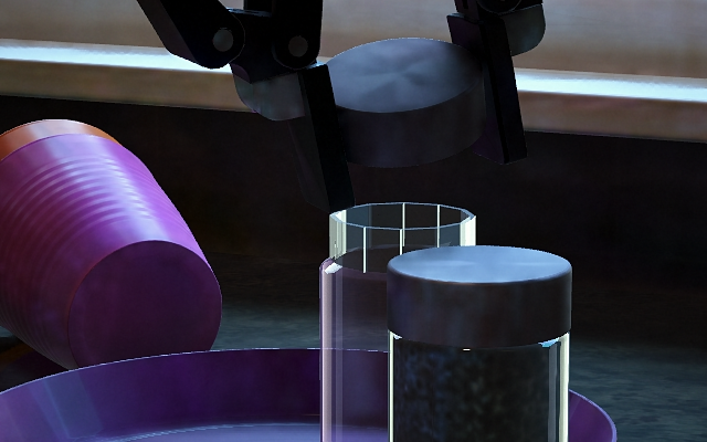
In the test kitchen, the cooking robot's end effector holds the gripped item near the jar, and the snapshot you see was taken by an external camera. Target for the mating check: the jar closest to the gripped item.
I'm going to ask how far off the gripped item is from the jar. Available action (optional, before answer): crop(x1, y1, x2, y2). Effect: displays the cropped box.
crop(210, 40, 490, 320)
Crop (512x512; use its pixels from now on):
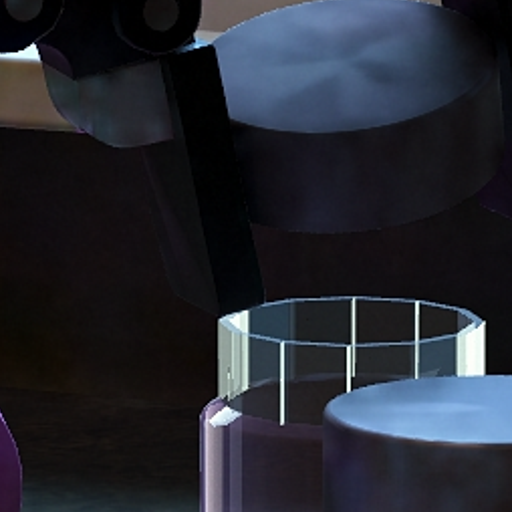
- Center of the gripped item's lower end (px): [351, 159]
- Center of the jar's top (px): [351, 320]
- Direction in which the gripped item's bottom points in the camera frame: [0.10, 0.87, 0.49]
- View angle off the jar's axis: 79°
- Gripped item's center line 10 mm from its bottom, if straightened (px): [351, 88]
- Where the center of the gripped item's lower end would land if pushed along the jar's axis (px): [351, 320]
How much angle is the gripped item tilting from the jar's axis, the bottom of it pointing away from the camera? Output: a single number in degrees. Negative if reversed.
+19
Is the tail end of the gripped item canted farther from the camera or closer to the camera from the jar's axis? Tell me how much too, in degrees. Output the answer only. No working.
19° closer
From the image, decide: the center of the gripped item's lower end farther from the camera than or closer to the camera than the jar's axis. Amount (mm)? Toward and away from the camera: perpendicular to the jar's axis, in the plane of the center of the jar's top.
0 mm
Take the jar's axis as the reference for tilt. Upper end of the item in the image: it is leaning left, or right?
left
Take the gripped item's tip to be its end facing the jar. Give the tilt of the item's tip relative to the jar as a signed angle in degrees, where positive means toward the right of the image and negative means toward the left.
+5°
